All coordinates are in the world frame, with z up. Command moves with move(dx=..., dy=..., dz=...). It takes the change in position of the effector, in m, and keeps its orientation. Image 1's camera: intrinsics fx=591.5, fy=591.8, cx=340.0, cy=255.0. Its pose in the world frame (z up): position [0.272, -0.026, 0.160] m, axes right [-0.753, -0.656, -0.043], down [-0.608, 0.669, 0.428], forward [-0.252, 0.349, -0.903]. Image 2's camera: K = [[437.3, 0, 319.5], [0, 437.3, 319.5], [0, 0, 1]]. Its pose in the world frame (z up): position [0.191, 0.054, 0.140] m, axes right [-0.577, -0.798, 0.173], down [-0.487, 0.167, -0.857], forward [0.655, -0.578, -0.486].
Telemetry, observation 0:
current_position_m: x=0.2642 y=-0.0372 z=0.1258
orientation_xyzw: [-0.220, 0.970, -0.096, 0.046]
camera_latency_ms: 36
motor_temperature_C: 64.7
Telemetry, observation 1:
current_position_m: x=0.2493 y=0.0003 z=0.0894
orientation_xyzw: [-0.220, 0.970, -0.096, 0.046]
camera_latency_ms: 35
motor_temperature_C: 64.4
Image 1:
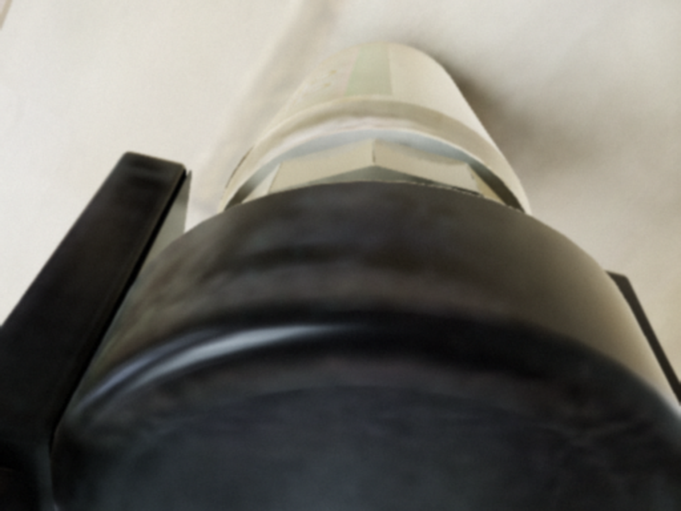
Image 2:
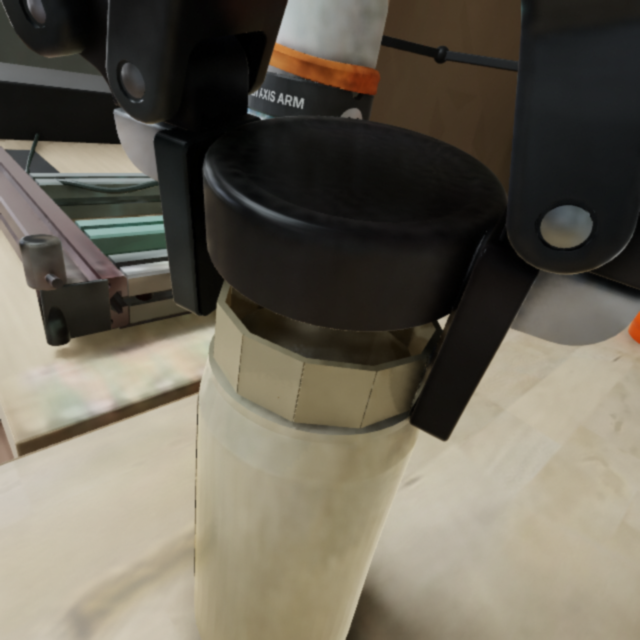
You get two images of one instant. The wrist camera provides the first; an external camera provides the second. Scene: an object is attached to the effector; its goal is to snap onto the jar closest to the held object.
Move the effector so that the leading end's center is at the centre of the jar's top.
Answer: move(dx=-0.0015, dy=0.0015, dz=-0.0112)

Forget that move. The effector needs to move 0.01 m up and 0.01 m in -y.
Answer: move(dx=0.0000, dy=-0.0100, dz=0.0100)
